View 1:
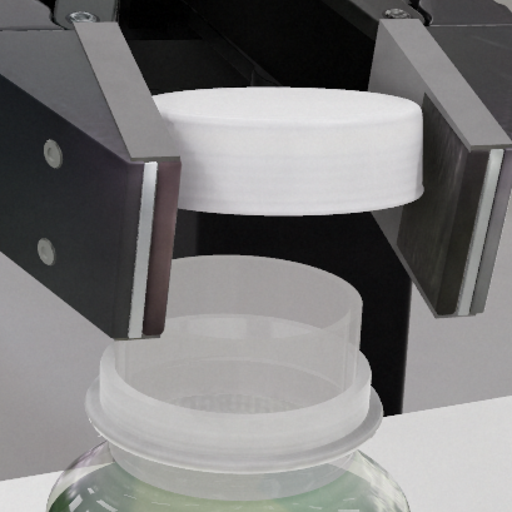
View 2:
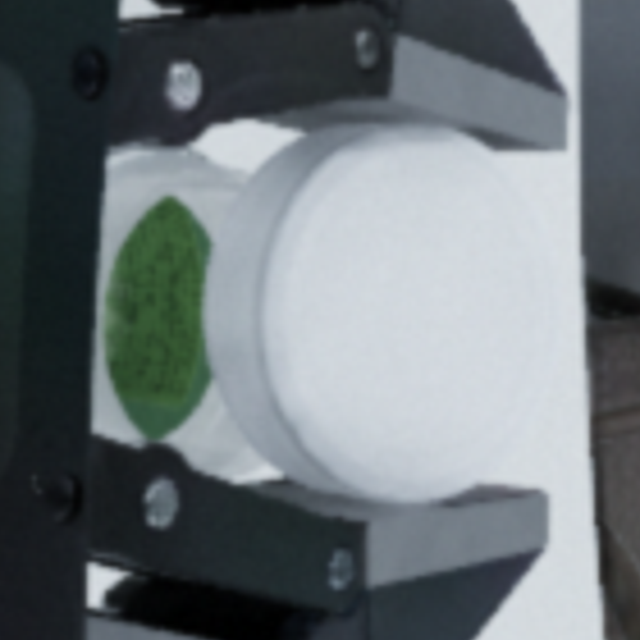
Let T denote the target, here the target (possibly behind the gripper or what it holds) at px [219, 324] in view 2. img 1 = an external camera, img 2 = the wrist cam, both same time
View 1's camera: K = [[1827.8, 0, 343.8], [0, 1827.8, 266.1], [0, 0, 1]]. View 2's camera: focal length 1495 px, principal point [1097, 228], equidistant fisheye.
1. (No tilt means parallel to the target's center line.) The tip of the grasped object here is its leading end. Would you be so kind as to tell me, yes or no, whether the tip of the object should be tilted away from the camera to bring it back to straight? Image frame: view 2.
No
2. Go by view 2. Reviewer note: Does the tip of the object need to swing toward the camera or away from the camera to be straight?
The tip needs to swing 8.5° toward the camera.
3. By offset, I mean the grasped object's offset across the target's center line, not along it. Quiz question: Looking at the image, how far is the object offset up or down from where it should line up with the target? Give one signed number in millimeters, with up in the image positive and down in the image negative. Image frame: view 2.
+3 mm
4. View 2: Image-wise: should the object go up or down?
Down
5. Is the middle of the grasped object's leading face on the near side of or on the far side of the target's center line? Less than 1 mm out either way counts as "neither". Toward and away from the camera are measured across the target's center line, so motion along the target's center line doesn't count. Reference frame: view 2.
Far side
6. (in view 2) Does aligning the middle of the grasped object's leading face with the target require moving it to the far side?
No
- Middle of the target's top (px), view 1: [239, 296]
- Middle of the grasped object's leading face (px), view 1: [278, 190]
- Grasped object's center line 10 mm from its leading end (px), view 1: [278, 116]
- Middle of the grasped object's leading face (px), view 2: [363, 310]
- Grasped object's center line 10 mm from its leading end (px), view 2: [414, 313]
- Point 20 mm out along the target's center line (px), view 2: [329, 335]
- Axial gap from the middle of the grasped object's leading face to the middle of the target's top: 18 mm
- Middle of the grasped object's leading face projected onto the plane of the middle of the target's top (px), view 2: [265, 302]
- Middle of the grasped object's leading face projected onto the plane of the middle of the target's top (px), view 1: [272, 312]
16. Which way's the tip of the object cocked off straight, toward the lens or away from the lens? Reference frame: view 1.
Toward
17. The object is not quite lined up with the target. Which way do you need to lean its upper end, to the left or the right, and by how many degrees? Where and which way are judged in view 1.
To the right, 2.4°
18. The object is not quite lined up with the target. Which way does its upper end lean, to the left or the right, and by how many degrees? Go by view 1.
To the left, 2.4°
